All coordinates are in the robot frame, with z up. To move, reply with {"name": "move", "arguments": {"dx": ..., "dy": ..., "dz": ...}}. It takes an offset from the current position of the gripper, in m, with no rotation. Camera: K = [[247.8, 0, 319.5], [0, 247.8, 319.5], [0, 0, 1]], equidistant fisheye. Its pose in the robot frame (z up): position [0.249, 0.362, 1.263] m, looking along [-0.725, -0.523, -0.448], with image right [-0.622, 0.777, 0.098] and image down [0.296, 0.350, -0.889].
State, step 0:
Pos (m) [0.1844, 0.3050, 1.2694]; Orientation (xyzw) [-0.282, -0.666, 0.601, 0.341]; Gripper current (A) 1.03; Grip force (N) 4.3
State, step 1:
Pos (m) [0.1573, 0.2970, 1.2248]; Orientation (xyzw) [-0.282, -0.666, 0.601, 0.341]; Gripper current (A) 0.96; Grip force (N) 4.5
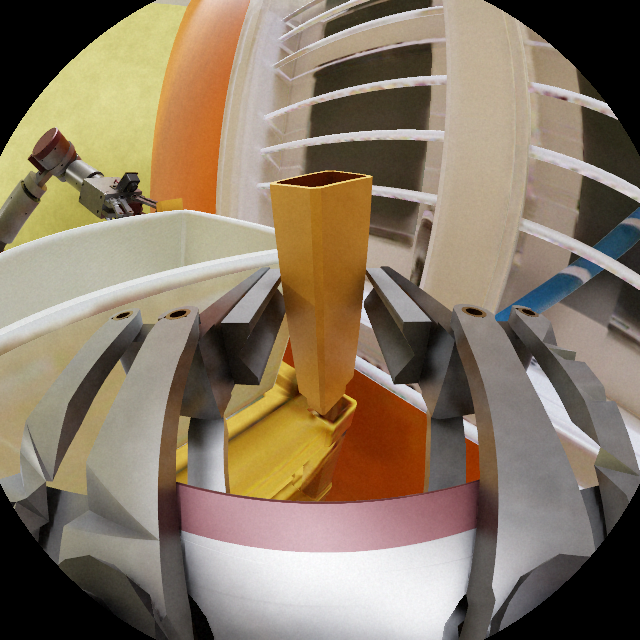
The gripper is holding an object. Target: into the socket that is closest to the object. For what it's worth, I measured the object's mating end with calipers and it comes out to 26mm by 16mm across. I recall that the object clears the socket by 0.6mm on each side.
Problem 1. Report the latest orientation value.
[-0.282, -0.666, 0.601, 0.341]
